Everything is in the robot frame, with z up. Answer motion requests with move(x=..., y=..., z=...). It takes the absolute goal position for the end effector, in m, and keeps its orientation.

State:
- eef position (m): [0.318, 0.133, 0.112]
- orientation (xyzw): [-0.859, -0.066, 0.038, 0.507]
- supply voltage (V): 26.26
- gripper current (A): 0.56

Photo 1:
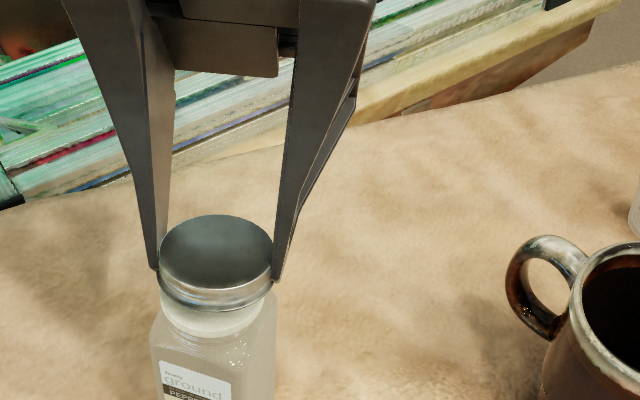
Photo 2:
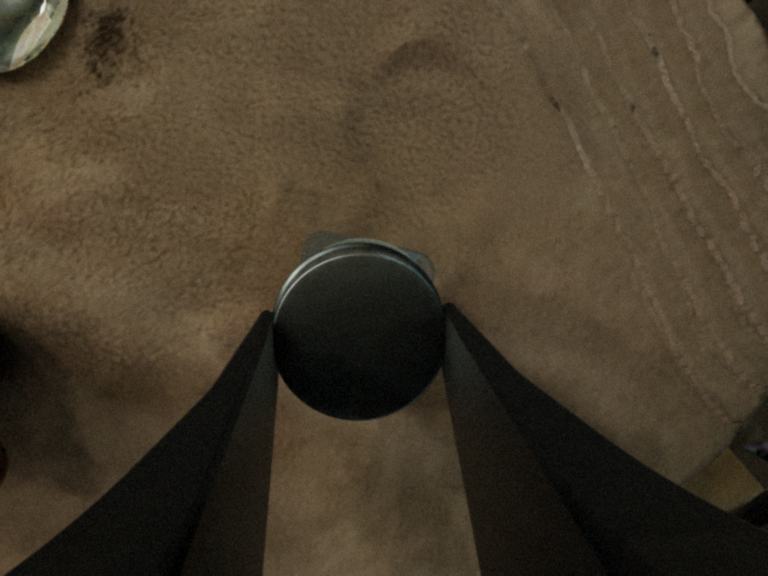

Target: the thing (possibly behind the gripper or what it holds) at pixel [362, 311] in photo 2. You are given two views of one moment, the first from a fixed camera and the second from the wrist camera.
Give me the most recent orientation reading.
[-0.859, -0.066, 0.038, 0.507]
